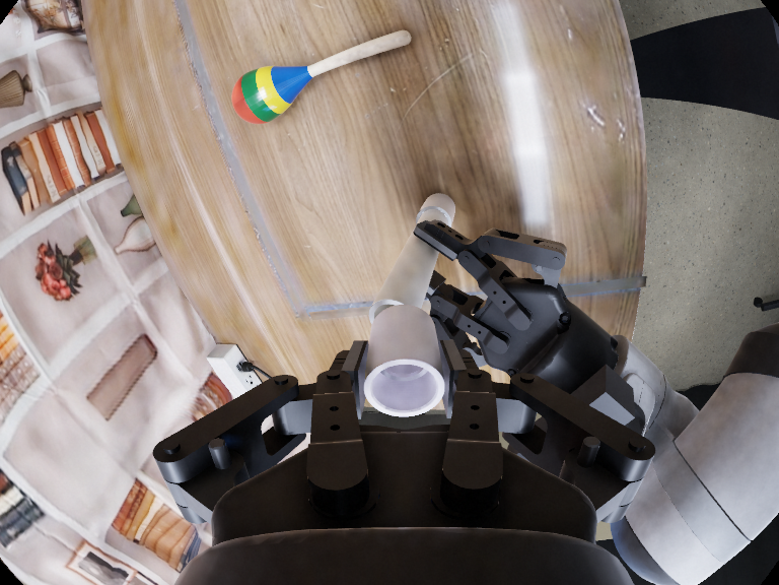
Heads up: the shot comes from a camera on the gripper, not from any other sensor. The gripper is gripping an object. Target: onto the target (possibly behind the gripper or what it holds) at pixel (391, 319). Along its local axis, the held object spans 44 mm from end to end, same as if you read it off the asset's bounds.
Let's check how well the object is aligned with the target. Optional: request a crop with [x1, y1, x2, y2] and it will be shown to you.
[320, 300, 470, 450]
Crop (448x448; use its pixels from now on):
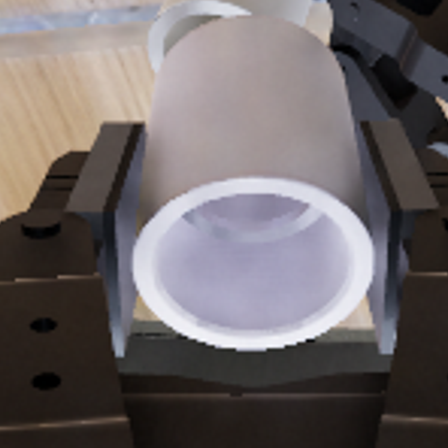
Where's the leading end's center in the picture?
(249, 97)
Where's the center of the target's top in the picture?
(215, 60)
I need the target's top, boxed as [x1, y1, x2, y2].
[146, 1, 285, 115]
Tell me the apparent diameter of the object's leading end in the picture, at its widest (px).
192 px
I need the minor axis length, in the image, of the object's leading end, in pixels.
159 px
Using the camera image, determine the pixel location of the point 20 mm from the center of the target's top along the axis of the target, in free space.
(183, 132)
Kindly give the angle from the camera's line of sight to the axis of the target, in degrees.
42°
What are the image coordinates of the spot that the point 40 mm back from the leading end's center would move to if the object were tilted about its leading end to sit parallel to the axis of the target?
(183, 270)
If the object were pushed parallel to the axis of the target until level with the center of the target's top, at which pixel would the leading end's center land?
(261, 65)
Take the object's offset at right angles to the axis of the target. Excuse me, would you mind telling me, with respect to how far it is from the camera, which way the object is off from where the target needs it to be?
Too near the camera
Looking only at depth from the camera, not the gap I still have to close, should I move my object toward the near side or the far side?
Toward the far side.
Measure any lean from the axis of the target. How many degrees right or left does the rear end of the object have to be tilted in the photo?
12° left.
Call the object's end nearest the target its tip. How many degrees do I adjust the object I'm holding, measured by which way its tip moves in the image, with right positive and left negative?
12°
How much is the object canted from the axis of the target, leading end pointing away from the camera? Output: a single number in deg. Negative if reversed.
12
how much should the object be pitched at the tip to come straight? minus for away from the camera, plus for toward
+12°
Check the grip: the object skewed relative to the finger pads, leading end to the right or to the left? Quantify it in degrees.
Left, 1°
